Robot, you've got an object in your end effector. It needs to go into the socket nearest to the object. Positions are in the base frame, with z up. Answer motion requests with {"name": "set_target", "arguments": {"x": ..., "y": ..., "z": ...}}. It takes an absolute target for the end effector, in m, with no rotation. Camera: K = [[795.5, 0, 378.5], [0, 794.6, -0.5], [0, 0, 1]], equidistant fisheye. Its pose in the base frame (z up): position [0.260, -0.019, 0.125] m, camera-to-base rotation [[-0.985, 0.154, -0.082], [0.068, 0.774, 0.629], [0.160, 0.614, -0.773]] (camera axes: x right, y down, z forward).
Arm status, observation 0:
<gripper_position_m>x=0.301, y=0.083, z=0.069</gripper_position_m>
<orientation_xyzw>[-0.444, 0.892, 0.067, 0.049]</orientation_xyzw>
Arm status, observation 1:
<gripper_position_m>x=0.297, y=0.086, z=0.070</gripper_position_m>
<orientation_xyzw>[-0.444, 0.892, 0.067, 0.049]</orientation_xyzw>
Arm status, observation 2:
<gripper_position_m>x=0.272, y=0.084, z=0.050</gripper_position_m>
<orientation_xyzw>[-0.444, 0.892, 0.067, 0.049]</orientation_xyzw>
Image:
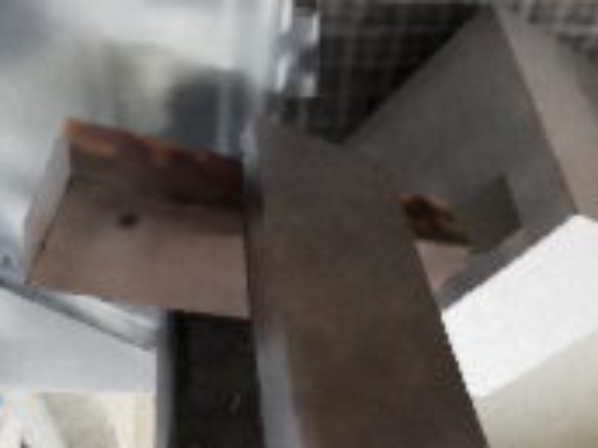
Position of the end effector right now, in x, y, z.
x=0.272, y=0.084, z=0.050
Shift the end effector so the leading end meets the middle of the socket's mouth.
{"name": "set_target", "arguments": {"x": 0.261, "y": 0.092, "z": 0.039}}
